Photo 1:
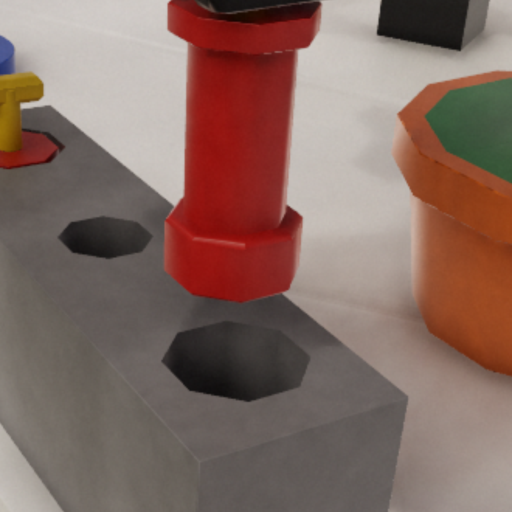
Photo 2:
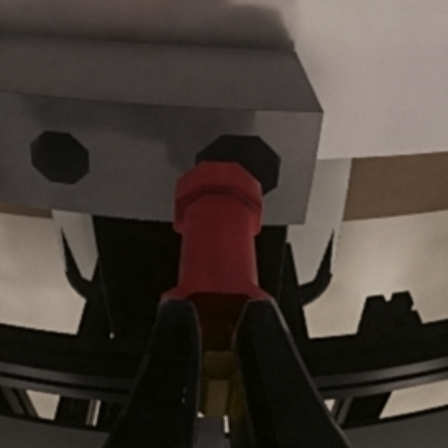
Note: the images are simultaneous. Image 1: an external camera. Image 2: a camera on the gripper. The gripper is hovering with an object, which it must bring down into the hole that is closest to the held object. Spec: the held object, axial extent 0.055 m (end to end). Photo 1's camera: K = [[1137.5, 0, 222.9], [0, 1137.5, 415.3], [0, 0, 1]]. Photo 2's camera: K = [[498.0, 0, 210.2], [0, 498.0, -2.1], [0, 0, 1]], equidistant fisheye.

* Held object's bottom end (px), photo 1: [231, 273]
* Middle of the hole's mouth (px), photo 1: [236, 359]
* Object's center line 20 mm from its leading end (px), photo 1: [238, 147]
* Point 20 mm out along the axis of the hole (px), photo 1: [245, 240]
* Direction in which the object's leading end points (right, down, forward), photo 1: [-0.04, 0.82, 0.57]
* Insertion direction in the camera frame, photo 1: [-0.05, 0.82, 0.57]
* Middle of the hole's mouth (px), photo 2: [237, 171]
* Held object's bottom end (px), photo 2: [217, 193]
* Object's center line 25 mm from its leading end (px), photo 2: [217, 268]
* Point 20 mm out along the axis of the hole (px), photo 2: [241, 220]
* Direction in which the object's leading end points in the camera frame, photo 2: [0.01, -0.24, 0.97]
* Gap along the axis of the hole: 11.9 mm
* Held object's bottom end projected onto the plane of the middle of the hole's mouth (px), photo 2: [217, 166]
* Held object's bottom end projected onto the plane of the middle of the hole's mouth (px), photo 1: [227, 341]
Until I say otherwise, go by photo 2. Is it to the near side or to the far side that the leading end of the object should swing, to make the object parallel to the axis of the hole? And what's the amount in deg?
0°
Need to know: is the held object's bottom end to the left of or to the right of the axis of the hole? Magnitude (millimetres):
5.0 mm left
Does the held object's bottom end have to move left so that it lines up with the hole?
No
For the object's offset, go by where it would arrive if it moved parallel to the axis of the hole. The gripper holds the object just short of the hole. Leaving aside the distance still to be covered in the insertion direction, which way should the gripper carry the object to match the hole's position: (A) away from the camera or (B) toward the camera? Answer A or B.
A
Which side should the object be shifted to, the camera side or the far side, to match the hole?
The far side, 1.9 mm.
